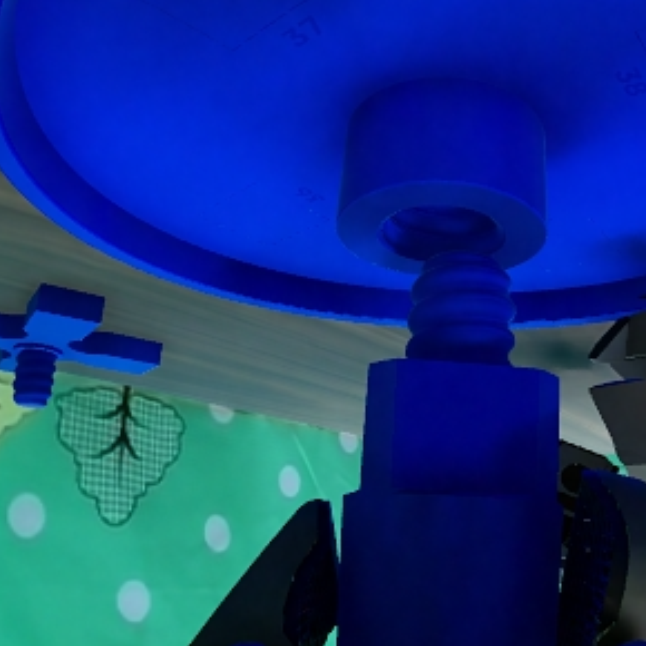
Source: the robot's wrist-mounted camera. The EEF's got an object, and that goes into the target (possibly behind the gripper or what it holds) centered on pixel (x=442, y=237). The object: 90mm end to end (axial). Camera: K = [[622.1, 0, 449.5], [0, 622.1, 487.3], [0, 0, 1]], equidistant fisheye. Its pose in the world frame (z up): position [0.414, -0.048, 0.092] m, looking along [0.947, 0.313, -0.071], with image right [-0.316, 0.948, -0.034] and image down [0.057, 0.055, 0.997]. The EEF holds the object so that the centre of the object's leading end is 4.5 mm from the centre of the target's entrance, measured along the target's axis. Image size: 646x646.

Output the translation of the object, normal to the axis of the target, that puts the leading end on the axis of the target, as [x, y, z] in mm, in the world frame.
[-3.0, -5.9, 0.0]
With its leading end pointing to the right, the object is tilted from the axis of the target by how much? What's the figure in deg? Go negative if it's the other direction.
1
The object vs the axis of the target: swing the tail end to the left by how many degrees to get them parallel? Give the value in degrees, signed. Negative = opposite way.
-1
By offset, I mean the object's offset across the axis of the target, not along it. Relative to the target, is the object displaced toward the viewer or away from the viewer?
Away from the viewer
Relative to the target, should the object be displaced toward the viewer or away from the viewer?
Toward the viewer
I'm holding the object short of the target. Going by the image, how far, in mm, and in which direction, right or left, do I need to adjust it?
4.7 mm, left
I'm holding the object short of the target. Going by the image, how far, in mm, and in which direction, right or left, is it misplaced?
4.7 mm, right
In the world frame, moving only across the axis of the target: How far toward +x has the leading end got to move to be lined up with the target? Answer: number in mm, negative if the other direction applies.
-3.0
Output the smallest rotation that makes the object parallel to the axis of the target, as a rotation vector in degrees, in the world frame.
[-1, -1, 0]
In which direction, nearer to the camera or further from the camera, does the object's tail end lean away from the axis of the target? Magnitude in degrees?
0°
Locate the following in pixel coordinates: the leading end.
(463, 266)
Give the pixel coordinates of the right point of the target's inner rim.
(505, 240)
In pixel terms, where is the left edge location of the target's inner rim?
(379, 236)
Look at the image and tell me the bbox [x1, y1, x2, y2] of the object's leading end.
[421, 248, 505, 282]
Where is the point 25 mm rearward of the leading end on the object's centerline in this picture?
(458, 380)
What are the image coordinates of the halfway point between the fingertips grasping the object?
(452, 515)
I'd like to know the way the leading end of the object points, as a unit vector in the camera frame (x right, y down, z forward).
[0.05, -1.00, 0.07]
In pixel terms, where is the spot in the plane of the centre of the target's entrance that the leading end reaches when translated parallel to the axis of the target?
(464, 248)
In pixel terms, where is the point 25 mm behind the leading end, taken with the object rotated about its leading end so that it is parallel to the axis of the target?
(460, 380)
